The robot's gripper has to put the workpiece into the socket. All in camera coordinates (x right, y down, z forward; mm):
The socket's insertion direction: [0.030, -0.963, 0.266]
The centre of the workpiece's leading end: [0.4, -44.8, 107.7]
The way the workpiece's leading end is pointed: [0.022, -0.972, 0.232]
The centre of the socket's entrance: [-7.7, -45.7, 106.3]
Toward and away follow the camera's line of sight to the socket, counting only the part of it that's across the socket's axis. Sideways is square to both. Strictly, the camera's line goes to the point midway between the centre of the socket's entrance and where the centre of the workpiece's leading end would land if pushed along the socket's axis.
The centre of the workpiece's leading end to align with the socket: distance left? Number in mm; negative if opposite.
8.3

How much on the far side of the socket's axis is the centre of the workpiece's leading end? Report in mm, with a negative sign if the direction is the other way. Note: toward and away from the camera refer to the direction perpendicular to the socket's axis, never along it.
1.1

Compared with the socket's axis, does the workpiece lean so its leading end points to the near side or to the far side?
Near side

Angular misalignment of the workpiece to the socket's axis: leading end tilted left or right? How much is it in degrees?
1 deg left
